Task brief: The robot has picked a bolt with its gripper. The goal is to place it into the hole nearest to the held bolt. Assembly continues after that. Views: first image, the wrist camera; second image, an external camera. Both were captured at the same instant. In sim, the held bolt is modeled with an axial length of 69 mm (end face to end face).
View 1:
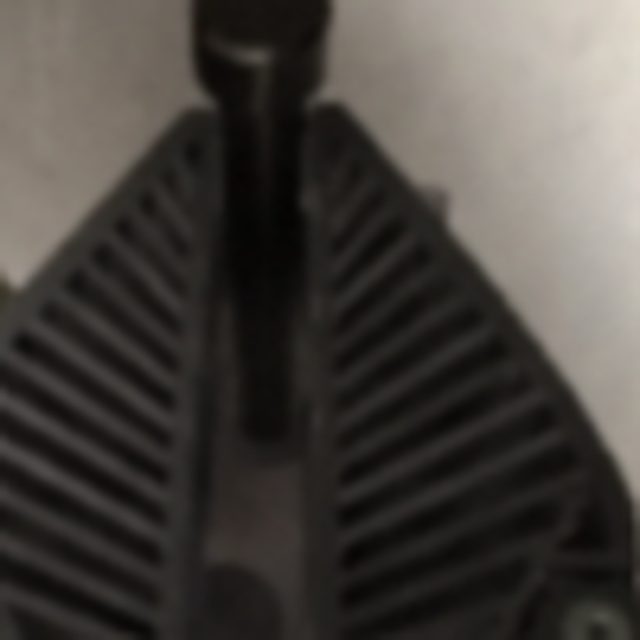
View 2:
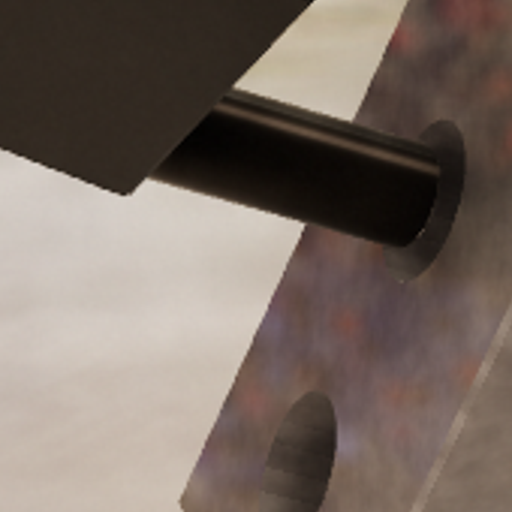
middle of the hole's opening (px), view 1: (265, 415)
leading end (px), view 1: (266, 413)
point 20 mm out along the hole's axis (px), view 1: (277, 324)
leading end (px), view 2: (415, 197)
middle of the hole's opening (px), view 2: (423, 200)
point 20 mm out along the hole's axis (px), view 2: (195, 131)
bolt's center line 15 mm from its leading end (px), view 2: (249, 149)
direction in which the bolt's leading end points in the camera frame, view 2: [0.82, 0.21, 0.53]
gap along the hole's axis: 0.8 mm
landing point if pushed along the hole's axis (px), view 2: (423, 199)
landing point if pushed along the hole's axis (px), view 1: (266, 416)
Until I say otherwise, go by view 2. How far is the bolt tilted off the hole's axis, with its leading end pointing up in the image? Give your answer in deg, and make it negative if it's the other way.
+1
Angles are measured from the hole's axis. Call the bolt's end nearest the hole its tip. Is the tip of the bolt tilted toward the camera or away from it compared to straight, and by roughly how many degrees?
Away from the camera, 4°
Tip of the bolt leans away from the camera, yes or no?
Yes
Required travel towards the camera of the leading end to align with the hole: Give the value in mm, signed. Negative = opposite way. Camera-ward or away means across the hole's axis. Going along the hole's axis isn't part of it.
+0.1
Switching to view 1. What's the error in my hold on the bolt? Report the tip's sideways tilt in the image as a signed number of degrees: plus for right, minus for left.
4°
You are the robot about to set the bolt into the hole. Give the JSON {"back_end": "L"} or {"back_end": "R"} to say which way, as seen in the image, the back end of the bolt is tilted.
{"back_end": "L"}
